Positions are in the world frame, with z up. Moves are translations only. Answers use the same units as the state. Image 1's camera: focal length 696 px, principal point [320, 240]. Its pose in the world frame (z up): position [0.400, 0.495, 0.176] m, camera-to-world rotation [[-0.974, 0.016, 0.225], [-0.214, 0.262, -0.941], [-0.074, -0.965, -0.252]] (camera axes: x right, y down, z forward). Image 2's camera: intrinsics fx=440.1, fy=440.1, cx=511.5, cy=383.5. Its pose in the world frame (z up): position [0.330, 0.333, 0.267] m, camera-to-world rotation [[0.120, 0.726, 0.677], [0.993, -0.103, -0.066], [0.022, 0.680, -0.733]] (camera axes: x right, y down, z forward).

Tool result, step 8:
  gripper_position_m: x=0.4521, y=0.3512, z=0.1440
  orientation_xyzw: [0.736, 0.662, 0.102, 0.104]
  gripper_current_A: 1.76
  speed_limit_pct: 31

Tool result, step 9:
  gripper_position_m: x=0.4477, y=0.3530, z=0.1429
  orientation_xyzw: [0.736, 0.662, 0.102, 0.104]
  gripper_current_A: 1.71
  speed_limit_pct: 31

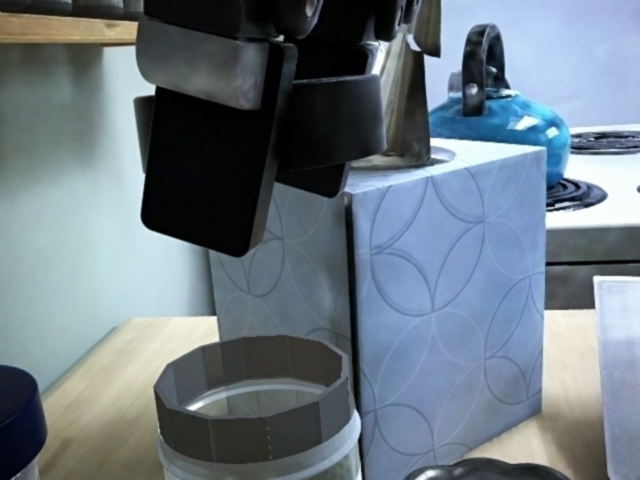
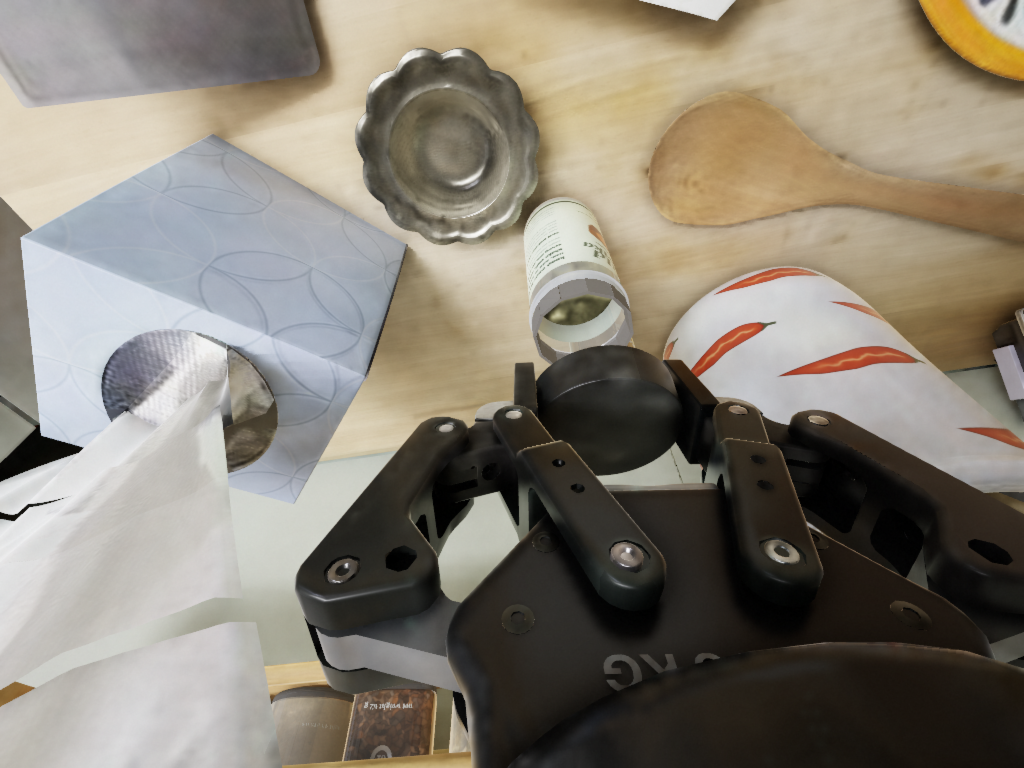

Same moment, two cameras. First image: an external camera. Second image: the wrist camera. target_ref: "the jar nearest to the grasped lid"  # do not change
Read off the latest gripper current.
1.71 A
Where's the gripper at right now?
x=0.4477, y=0.3530, z=0.1429
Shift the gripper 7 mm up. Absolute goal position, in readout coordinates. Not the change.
x=0.4477, y=0.3530, z=0.1499
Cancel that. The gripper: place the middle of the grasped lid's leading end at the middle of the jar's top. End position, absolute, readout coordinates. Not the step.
x=0.4553, y=0.3538, z=0.0939
